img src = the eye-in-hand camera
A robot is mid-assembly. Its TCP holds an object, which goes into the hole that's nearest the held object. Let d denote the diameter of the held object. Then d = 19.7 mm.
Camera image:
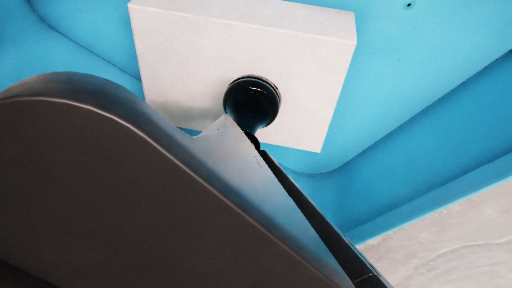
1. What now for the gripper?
Move the object 13.8 mm to the far side. Then slide it straight in.
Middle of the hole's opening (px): (253, 98)
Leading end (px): (253, 97)
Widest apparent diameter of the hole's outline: 56 px
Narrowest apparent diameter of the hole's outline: 45 px
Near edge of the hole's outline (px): (260, 75)
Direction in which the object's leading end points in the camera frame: [0.16, -0.67, 0.72]
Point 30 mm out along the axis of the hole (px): (239, 148)
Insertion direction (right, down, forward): [0.17, -0.69, 0.70]
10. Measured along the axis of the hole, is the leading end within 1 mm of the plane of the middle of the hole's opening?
No
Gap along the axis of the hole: 17.2 mm
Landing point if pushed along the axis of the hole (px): (260, 71)
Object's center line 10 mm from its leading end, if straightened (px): (247, 115)
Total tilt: 1.8 deg
